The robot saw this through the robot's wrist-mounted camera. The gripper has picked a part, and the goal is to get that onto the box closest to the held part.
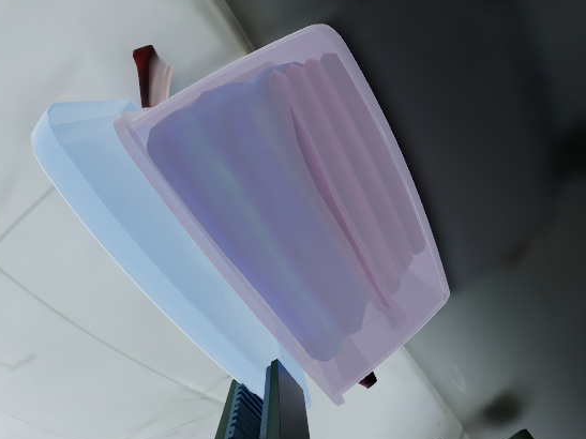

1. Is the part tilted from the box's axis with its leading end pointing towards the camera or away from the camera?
towards

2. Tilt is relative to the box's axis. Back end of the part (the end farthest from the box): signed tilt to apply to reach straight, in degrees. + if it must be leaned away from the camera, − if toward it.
-6°

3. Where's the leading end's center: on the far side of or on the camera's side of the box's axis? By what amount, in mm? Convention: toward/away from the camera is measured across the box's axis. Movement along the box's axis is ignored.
Hard to tell from this view: somewhere between 7.0 mm to the camera's side and 10.0 mm to the far side. I'd look again from closer, or from another side.

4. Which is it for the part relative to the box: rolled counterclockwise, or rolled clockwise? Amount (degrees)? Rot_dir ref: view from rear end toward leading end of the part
counterclockwise, 2°

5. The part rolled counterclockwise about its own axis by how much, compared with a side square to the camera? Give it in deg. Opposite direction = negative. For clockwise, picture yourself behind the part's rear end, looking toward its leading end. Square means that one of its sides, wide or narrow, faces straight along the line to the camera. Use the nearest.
-18

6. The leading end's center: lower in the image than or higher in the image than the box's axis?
higher

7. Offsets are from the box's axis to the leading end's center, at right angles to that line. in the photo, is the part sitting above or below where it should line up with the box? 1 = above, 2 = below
1
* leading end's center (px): [208, 239]
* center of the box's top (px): [239, 255]
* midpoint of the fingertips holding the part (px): [267, 386]
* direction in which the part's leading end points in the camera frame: [0.82, -0.56, -0.15]
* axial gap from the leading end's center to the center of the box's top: 9.3 mm
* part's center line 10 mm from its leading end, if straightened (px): [193, 249]
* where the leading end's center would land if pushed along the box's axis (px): [221, 230]
